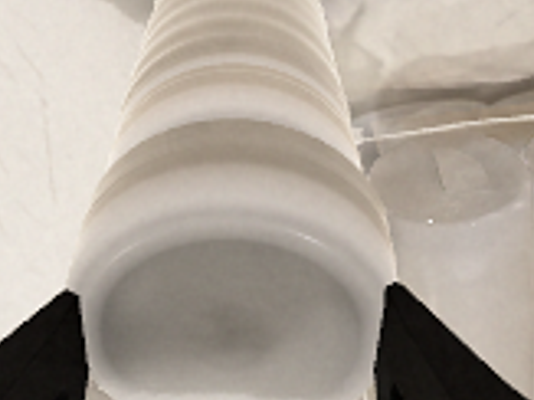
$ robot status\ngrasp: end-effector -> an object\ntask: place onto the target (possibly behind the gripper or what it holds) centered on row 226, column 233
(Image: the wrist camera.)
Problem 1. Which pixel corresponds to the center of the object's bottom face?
[235, 248]
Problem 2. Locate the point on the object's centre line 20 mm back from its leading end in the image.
[231, 336]
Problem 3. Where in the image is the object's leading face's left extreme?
[84, 243]
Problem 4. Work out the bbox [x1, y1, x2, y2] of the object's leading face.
[84, 118, 388, 353]
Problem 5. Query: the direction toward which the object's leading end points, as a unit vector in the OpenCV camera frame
[0.02, -0.52, 0.85]
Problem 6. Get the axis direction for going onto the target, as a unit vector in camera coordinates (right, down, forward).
[0.00, -0.49, 0.87]
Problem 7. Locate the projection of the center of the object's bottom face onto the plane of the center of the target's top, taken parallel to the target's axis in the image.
[236, 207]
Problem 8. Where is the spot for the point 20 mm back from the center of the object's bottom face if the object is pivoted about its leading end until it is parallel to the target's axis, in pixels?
[234, 332]
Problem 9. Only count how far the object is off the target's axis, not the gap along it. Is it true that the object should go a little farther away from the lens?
Yes
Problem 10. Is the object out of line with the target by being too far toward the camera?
Yes
